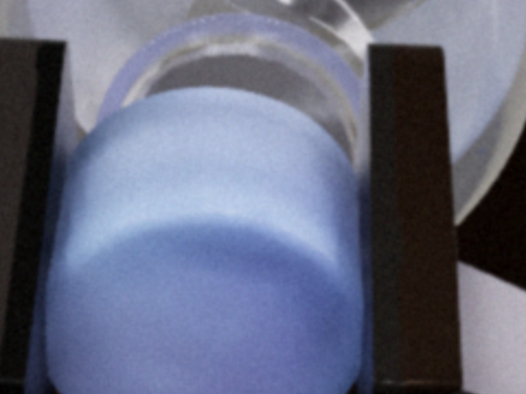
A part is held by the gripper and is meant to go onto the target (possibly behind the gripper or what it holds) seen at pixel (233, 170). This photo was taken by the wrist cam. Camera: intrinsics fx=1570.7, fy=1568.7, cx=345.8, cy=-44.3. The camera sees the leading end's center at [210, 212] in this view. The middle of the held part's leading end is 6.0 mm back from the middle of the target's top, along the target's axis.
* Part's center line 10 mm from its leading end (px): [205, 279]
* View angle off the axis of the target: 20 deg
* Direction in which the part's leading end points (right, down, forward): [-0.03, -0.49, 0.87]
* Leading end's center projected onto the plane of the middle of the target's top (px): [216, 191]
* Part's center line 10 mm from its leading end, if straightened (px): [199, 250]
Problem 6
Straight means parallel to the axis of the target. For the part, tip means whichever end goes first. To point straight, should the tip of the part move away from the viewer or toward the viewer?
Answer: away
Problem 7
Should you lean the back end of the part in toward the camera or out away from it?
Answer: toward
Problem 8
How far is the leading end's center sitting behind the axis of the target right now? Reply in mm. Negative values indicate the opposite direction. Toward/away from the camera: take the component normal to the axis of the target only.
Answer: 2.7
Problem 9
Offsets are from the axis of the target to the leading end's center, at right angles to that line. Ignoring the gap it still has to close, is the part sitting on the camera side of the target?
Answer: No
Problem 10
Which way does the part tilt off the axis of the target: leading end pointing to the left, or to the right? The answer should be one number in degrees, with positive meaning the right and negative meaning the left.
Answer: -7
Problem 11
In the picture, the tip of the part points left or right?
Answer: left
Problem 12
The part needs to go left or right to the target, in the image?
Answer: Right
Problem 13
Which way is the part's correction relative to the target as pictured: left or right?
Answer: Right
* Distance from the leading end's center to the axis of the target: 2.9 mm
